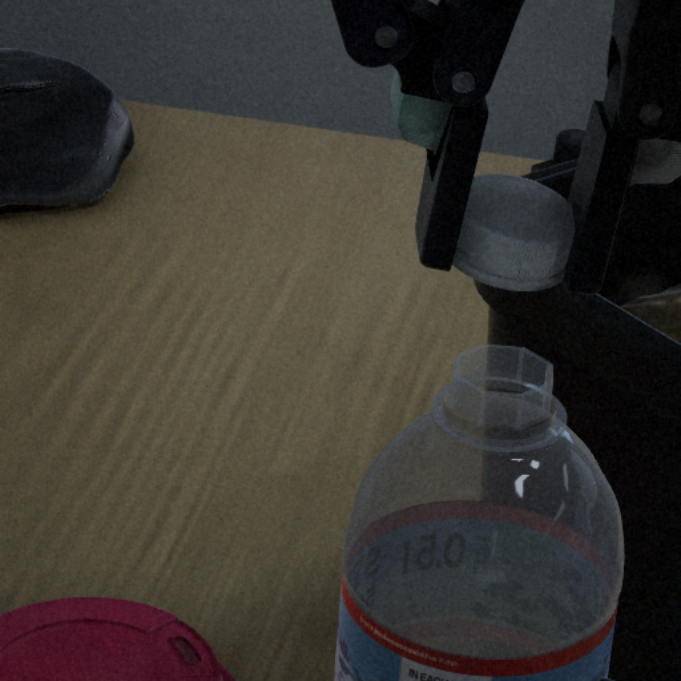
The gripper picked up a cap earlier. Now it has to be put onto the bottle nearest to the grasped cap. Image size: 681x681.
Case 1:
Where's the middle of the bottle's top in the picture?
(503, 369)
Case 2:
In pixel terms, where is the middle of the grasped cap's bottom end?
(503, 253)
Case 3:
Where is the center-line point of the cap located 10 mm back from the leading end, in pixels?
(514, 215)
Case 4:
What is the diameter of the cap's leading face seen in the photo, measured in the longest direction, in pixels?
133 px
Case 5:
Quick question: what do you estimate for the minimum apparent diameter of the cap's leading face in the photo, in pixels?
68 px
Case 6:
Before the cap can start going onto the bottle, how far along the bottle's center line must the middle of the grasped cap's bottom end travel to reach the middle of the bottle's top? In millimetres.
26.2 mm
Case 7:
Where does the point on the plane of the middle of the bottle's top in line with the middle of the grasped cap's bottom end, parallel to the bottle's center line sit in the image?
(492, 357)
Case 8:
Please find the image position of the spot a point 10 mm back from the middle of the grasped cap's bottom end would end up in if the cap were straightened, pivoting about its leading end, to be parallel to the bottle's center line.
(507, 212)
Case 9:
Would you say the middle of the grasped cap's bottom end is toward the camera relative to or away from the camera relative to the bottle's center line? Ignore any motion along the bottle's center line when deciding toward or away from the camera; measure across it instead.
Away
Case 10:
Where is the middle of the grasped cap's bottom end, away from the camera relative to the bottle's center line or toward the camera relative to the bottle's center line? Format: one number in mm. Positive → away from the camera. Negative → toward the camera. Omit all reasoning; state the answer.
4.8
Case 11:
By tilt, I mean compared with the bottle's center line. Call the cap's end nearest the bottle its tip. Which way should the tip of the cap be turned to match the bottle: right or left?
Right
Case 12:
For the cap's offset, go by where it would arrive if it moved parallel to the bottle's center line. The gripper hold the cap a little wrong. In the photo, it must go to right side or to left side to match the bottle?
Right side
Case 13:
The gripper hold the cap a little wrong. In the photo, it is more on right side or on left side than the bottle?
Left side
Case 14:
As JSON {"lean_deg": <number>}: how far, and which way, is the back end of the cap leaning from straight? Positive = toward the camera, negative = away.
{"lean_deg": 4}
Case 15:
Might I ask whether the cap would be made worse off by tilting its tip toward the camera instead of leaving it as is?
No
